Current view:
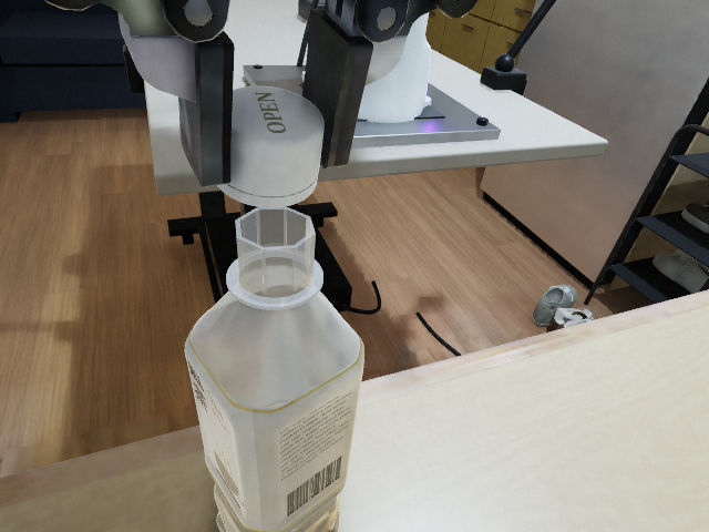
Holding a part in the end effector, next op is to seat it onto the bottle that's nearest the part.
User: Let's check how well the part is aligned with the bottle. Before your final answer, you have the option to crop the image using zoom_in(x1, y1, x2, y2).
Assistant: zoom_in(110, 50, 360, 300)
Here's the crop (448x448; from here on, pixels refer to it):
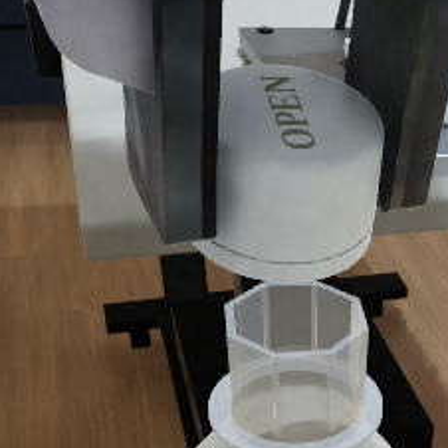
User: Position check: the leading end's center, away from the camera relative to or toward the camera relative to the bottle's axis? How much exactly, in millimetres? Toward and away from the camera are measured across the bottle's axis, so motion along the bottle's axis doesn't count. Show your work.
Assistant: Leading end at (279, 222), bottle at (296, 316)
Gap along the axis ≈ 15.5 mm
Pushed straight on, it lands at (281, 300)
Its miss has a component of 15.4 px away from the camera
Scale that way ≈ 3.02 px/mm
Offset = 15.4 / 3.02 = 5.1 mm
Final answer: away, 5.1 mm
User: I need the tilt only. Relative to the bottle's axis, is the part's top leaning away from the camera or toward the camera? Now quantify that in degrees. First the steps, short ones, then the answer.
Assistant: If it were straight, the part would be seen about 63° from end-on
It's seen about 52° from end-on
Its top leans 63 - 52 = 11° toward the camera, so its leading end points away from the camera
Final answer: toward, 11 deg
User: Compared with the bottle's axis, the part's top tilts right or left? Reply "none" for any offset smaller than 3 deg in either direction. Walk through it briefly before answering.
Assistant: Leading end at (279, 222)
20 mm back along its center line: (287, 116)
If it were straight, that would be at (276, 103)
The difference has a component of 10.5 px right
At about 6.68 px/mm, that's 10.5 / 6.68 = 1.6 mm
Its top leans asin(1.6 / 20) = 5° that way, so its leading end points left
Final answer: right
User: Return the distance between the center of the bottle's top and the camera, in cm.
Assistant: 14.7 cm
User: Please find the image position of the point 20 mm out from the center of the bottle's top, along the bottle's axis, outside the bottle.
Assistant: (295, 211)
